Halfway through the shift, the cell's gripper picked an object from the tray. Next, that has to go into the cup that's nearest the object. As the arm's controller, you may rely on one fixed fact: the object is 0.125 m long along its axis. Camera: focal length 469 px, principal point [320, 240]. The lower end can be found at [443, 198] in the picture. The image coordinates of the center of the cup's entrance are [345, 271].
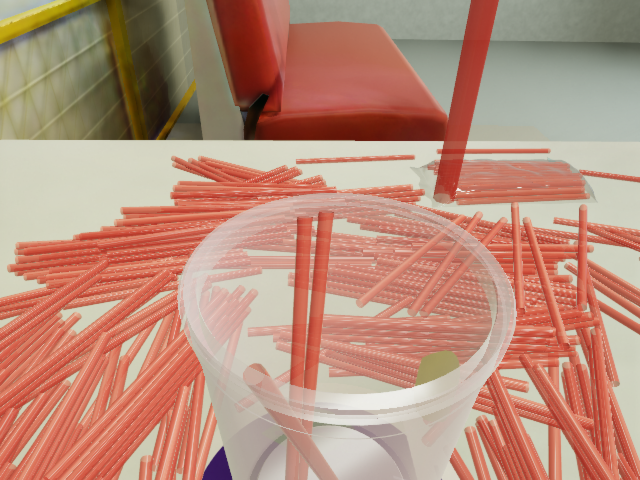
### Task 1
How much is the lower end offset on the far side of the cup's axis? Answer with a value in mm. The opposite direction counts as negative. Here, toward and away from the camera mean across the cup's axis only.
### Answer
+5.6
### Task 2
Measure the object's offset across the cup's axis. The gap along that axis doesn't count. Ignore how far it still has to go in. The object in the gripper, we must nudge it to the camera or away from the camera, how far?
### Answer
To the camera, 5.6 mm.
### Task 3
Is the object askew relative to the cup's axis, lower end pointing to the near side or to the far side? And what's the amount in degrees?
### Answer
0°
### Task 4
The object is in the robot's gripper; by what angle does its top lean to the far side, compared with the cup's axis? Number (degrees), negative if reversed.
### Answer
0
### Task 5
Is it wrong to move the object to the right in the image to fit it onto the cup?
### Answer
Yes
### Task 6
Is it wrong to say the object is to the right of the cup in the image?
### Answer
No
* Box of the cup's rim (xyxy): [195, 198, 498, 392]
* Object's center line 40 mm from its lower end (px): [478, 33]
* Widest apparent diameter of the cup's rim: 303 px
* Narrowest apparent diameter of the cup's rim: 194 px
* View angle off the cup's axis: 52°
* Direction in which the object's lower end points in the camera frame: [-0.03, 0.82, 0.58]
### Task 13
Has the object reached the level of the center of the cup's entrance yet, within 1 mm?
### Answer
No
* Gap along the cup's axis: 23.9 mm
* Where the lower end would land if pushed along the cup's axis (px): [429, 270]
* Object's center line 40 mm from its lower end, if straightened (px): [476, 33]
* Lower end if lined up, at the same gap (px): [350, 198]
